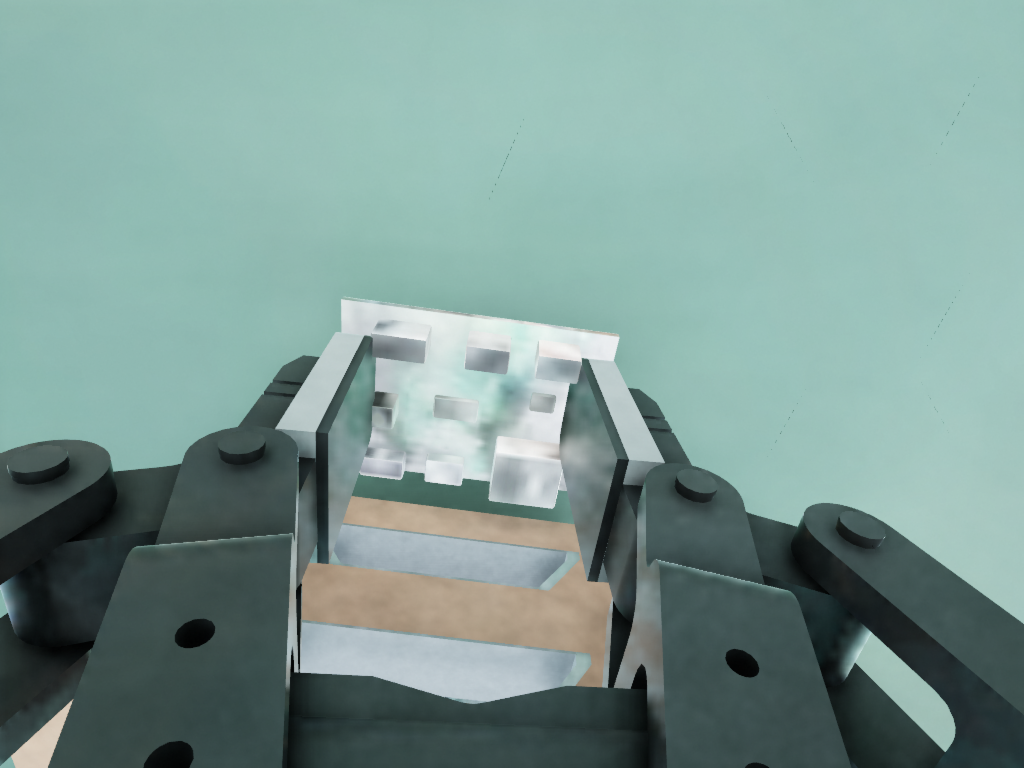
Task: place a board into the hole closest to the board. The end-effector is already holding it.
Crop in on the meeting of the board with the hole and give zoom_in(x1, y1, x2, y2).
zoom_in(140, 120, 690, 670)
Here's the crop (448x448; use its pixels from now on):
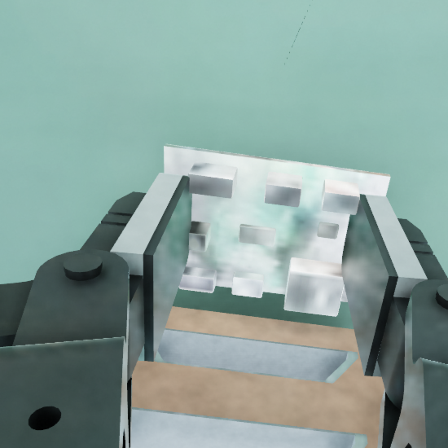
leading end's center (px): x=261, y=298
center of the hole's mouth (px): x=246, y=354
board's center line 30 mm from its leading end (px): x=273, y=199
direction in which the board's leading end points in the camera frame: [-0.13, 0.86, 0.50]
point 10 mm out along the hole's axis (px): x=249, y=326
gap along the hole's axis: 1.65 cm
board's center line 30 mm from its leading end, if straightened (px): x=274, y=196
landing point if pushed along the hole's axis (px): x=255, y=346

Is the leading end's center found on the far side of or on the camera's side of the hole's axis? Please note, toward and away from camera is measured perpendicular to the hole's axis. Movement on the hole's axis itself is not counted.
far side

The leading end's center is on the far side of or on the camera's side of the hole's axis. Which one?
far side

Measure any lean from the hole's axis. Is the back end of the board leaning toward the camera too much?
Yes

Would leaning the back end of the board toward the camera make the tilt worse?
Yes

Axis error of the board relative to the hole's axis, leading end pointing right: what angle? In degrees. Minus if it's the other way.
0
